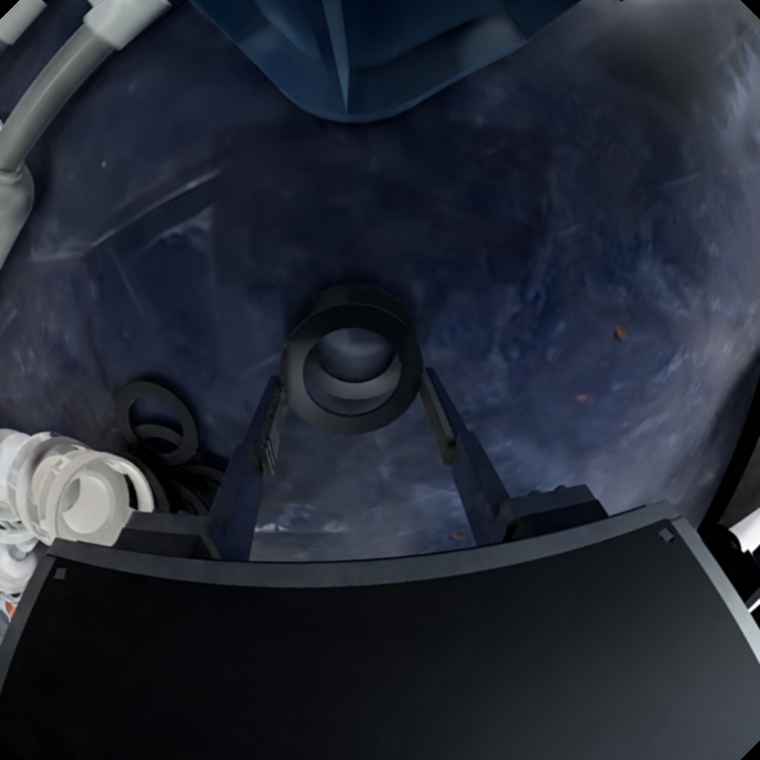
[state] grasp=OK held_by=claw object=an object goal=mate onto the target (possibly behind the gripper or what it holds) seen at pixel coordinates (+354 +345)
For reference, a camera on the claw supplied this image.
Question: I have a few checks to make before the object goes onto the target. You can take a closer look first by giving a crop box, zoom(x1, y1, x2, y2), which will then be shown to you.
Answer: zoom(220, 220, 500, 500)
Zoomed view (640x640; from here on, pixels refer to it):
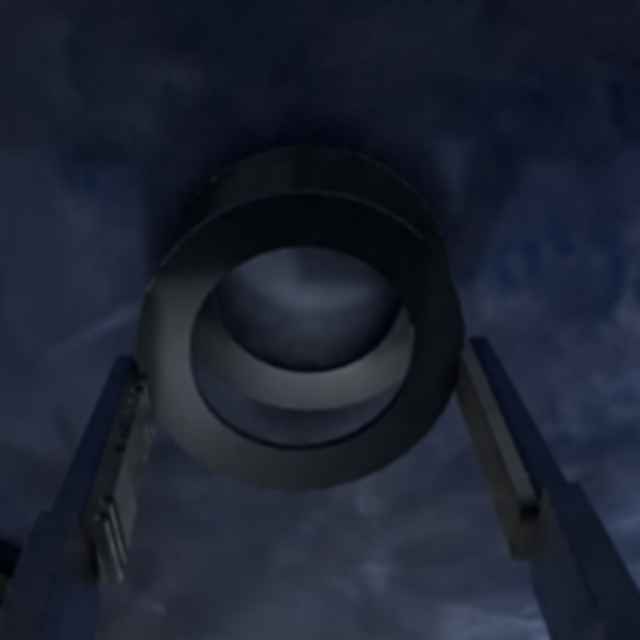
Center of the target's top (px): [307, 287]
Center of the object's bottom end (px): [301, 349]
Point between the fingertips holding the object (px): [303, 374]
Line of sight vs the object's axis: 26°
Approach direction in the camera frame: [-0.03, -0.47, 0.88]
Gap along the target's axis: 27.6 mm
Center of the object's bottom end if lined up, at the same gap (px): [303, 341]
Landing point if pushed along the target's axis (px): [306, 295]
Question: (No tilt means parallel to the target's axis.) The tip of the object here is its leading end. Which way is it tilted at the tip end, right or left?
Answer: left
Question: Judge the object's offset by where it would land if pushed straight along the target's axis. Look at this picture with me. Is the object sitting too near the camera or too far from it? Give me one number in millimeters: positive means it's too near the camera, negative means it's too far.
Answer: -1.9 mm
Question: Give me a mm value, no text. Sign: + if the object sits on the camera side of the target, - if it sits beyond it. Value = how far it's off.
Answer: -1.9
